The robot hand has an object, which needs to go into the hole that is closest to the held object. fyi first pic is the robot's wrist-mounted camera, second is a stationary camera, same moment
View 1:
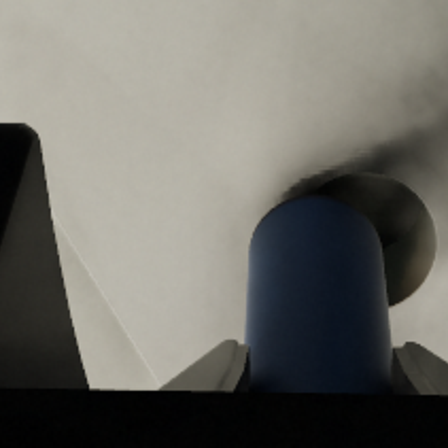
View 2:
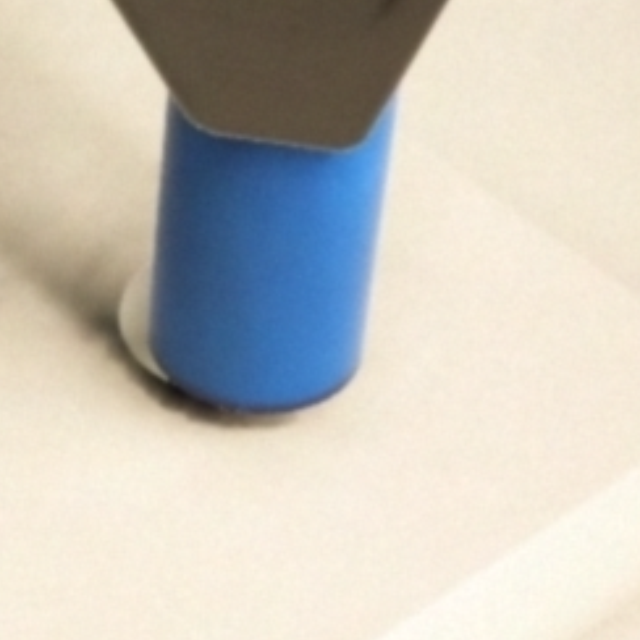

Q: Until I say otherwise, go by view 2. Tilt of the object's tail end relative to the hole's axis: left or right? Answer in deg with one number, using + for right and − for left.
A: +3.9

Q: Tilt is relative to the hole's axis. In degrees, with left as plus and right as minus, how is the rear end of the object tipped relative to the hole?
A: -3.9°

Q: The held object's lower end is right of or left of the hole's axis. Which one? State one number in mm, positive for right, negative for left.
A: +1

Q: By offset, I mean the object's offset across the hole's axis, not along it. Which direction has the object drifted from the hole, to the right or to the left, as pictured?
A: It has drifted to the right.

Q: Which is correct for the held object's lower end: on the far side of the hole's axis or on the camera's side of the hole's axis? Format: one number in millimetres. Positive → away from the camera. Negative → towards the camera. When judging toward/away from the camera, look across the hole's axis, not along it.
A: -6
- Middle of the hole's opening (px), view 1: (364, 242)
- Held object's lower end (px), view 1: (315, 253)
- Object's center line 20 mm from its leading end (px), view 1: (318, 362)
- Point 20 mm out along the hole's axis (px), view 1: (374, 335)
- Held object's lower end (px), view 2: (254, 344)
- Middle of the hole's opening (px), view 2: (235, 315)
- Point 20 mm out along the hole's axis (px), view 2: (238, 108)
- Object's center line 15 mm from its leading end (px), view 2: (272, 187)
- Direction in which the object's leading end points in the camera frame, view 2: [-0.02, 0.75, 0.66]
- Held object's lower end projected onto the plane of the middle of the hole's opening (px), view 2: (253, 368)
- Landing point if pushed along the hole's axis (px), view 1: (314, 243)
